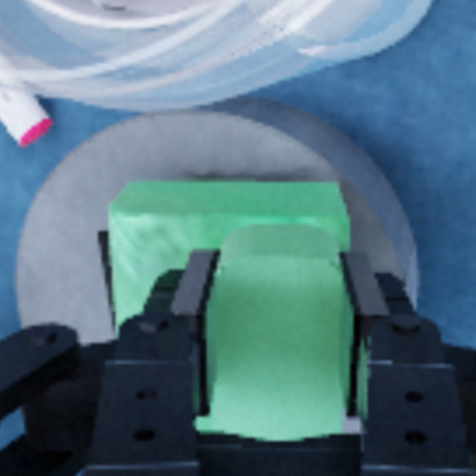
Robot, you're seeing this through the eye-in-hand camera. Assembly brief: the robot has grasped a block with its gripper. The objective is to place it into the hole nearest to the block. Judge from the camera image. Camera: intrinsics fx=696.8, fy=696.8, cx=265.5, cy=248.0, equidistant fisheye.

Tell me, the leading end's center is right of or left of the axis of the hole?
Right

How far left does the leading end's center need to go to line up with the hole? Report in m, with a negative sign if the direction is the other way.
+0.0171

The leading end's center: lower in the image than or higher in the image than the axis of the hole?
Higher

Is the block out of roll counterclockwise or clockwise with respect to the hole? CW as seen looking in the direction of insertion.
Clockwise

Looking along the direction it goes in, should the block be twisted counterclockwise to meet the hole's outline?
Yes.

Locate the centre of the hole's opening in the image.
[195, 325]

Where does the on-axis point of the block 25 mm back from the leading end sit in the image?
[227, 321]

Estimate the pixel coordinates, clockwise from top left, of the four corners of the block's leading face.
[128, 180], [338, 181], [330, 383], [141, 379]

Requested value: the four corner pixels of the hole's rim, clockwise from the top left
[96, 230], [277, 225], [294, 417], [127, 406]

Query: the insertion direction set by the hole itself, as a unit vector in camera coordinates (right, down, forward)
[0.24, -0.30, 0.92]

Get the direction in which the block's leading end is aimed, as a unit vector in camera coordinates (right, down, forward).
[0.02, -0.31, 0.95]

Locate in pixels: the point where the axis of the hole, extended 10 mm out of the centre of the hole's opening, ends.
[184, 337]

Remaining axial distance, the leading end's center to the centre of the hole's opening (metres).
0.0120 m

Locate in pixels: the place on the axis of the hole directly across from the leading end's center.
[182, 340]

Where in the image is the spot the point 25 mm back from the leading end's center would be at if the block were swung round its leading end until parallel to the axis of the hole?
[206, 319]
